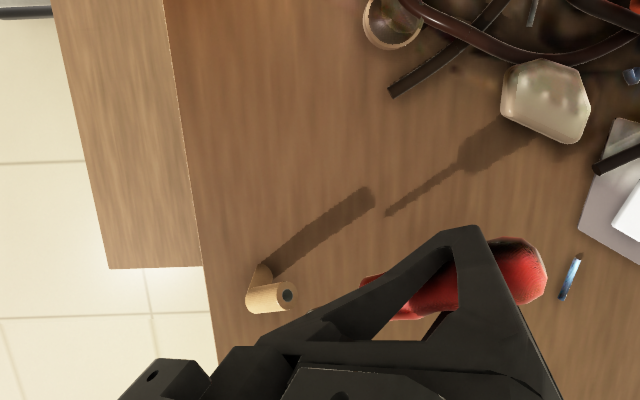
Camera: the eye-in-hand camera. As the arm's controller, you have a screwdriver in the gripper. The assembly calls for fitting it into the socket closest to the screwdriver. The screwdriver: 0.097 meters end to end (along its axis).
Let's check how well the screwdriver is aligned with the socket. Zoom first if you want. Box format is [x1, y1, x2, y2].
[260, 280, 360, 380]
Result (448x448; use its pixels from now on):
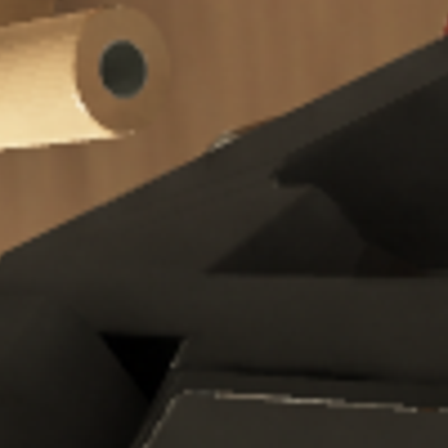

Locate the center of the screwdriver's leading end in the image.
[206, 160]

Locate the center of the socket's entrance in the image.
[123, 69]

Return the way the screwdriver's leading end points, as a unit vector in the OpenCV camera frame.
[-0.76, 0.34, 0.56]

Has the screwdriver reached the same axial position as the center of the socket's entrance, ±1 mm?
Yes

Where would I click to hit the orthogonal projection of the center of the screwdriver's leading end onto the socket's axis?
[128, 68]

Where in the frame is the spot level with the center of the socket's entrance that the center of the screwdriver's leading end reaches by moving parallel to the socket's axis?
[201, 160]

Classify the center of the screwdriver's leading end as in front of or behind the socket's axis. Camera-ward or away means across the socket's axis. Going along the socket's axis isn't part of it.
Behind

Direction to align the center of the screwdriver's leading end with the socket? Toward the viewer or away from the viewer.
Toward

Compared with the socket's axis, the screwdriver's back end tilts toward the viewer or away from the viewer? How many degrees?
Unclear from this view: somewhere between 7° toward and 26° away. A closer look or another angle would help.

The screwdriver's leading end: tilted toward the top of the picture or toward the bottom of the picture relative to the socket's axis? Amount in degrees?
Unclear from this view: somewhere between 14° up and 19° down. A closer look or another angle would help.
